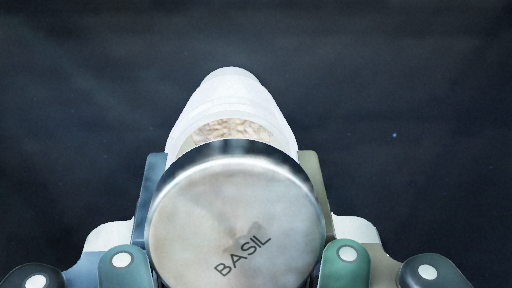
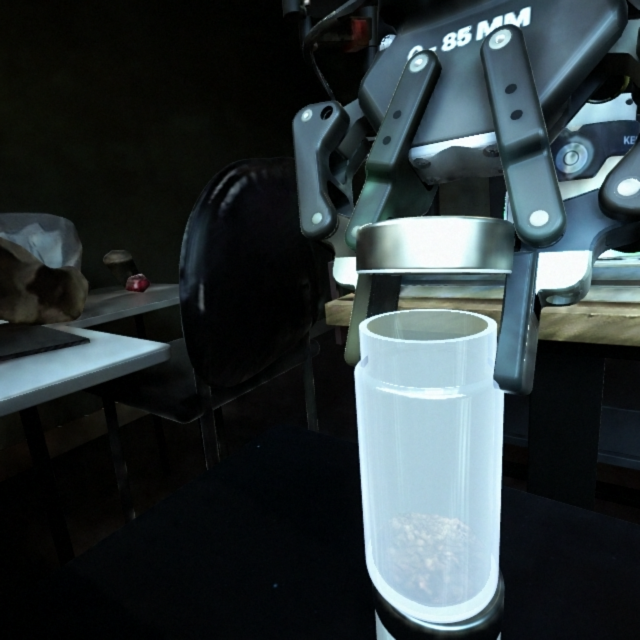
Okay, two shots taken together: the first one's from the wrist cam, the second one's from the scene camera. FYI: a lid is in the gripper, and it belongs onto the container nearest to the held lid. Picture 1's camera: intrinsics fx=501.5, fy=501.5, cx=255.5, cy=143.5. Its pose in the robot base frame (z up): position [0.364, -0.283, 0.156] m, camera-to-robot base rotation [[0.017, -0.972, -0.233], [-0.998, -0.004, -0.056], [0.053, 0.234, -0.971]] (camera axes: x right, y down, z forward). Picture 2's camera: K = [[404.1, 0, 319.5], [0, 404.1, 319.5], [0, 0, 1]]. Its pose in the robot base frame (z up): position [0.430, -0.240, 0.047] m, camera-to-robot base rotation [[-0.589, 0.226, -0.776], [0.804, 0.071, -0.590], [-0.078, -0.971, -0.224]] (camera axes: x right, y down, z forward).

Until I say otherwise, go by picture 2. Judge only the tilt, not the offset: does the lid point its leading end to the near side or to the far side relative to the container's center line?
near side

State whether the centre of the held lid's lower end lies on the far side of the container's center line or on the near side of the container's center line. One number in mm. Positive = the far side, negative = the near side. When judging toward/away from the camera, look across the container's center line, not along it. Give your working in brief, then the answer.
Picture 2: leading end at (430, 274), container at (425, 323)
Picture 1: leading end at (234, 213), container at (232, 175)
Let g be the gap along the axis, d the offset away from picture 2's camera, and s the offset to the right in picture 2
s ≈ 1.7 mm
In picture 2 it looks 14.5 mm out along the axis: 0.97 g + 0.24 d = 14.5
In picture 1 it looks 10.0 mm out along the axis: 0.3 g + 0.9 d + 0.33 s = 10.0
Solving: g = 13.5 mm, d = 6.0 mm
Final answer: 6.0

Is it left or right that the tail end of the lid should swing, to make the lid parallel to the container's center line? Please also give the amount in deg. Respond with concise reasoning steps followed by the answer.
Leading end at (430, 274)
10 mm back along its center line: (431, 239)
If it were straight, that would be at (429, 239)
The difference has a component of 1.7 px right
At about 3.56 px/mm, that's 1.7 / 3.56 = 0.5 mm
Its tail end leans asin(0.5 / 10) = 3° that way, so its leading end points left
Final answer: 3° left
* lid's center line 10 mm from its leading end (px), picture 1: (235, 234)
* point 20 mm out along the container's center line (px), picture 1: (232, 199)
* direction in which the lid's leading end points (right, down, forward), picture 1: [-0.06, -0.38, 0.92]
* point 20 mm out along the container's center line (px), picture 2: (423, 253)
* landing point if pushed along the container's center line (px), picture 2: (431, 318)
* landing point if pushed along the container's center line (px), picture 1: (234, 196)

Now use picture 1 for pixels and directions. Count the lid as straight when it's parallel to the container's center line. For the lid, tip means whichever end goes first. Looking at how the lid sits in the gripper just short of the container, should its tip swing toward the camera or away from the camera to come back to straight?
Its tip should swing 9° away from the camera.

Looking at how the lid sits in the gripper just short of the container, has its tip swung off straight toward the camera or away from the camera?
Its tip has swung 9° toward the camera.
